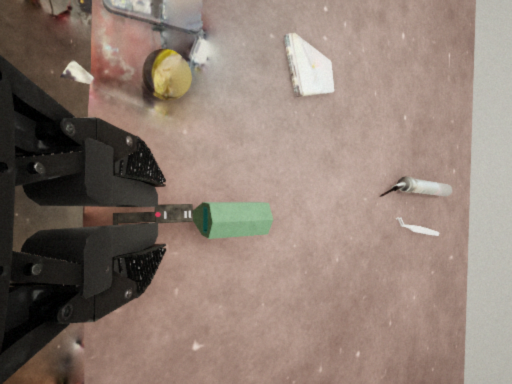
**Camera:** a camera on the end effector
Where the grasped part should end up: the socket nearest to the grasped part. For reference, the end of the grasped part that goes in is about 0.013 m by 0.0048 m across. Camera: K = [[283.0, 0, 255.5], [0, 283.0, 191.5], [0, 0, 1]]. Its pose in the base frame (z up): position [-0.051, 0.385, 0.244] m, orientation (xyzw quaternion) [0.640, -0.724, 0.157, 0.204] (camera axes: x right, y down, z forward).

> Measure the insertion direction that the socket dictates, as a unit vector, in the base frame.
[-0.14, -0.99, 0.00]

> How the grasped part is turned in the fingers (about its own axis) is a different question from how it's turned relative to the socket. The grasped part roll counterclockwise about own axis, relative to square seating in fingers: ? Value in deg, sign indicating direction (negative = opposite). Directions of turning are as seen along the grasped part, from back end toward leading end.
2

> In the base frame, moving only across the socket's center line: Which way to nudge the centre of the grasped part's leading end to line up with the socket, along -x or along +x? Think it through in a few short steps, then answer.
Move down in the image ≈ 5.5 mm, along [-0.98, 0.14, 0.12]
Move farther from the camera ≈ 0.0 mm, along [-0.12, 0.02, -0.99]
x: 5.5 × -0.98 + 0.0 × -0.12 = -5.4 mm
Answer: -x

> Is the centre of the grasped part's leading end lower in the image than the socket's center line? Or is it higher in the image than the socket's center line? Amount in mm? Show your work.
Leading end at (192, 212), socket at (205, 219)
Gap along the axis ≈ 9.7 mm
Pushed straight in, it lands at (205, 212)
Its miss has a component of 7.4 px up in the image
Scale that way ≈ 1.35 px/mm
Offset = 7.4 / 1.35 = 5.5 mm
Answer: 5.5 mm higher

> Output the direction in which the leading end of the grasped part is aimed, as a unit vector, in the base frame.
[-0.12, -0.98, 0.14]

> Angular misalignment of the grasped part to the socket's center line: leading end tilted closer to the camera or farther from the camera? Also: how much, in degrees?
8 deg closer

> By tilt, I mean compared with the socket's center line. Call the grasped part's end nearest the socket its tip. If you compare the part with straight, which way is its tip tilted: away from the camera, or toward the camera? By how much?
Toward the camera, 8 degrees

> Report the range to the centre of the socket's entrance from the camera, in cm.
21.5 cm

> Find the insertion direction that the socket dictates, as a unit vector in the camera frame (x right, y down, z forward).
[0.87, 0.01, 0.50]

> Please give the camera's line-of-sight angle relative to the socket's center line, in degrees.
70

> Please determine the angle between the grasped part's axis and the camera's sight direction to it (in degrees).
81
